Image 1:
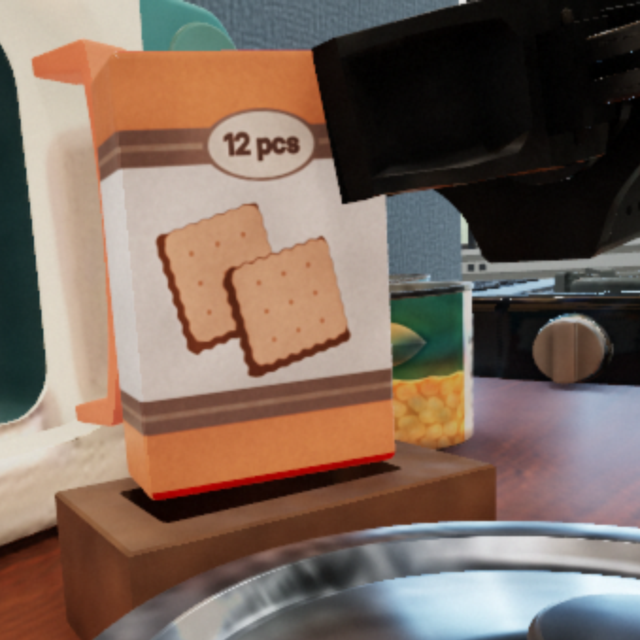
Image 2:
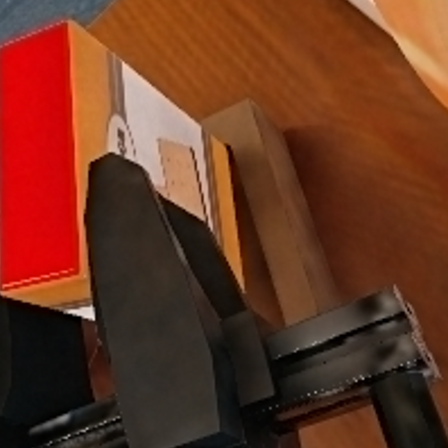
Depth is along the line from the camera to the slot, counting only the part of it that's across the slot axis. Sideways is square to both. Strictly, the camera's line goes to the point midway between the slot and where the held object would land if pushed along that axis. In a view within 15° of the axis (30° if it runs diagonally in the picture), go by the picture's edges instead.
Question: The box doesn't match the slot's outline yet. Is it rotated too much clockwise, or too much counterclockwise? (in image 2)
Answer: It's rotated too much clockwise.
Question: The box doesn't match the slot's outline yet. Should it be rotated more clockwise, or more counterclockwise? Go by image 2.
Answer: It should be rotated more counterclockwise.
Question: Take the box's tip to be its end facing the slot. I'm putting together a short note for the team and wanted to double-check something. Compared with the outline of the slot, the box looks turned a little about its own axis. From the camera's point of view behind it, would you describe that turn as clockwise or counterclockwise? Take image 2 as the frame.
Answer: Clockwise
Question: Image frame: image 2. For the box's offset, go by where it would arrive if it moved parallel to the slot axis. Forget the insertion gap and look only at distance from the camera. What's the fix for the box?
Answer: Move it toward the camera.
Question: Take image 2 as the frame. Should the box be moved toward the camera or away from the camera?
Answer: toward the camera
